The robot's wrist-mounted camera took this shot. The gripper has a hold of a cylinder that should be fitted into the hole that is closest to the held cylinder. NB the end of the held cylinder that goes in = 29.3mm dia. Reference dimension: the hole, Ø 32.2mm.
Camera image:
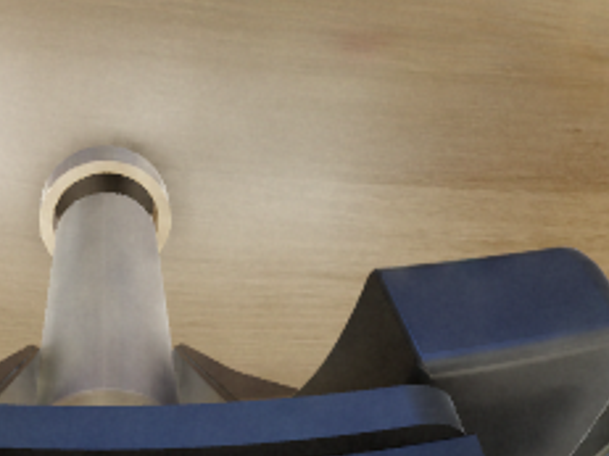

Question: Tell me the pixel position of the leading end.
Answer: [105, 236]
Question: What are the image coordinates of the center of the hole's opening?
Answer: [105, 222]
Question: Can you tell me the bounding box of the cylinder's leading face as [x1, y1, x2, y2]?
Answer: [56, 191, 155, 278]
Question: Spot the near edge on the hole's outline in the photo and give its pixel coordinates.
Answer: [102, 172]
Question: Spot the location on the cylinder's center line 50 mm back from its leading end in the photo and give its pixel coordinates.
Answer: [107, 333]
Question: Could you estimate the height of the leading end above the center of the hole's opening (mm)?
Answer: 10.4 mm
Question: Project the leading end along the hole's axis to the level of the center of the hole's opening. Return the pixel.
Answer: [105, 222]
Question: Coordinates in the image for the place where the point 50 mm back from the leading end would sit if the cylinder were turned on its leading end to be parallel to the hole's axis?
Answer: [111, 326]
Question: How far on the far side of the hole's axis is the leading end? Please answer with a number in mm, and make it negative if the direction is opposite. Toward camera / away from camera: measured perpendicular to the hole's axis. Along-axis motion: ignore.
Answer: 0.1
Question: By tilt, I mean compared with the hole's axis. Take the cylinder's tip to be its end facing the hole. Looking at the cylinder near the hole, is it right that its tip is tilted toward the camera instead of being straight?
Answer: Yes
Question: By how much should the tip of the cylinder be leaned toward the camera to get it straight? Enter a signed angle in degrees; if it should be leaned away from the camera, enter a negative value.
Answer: -2°
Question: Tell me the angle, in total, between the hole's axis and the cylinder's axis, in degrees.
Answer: 3°
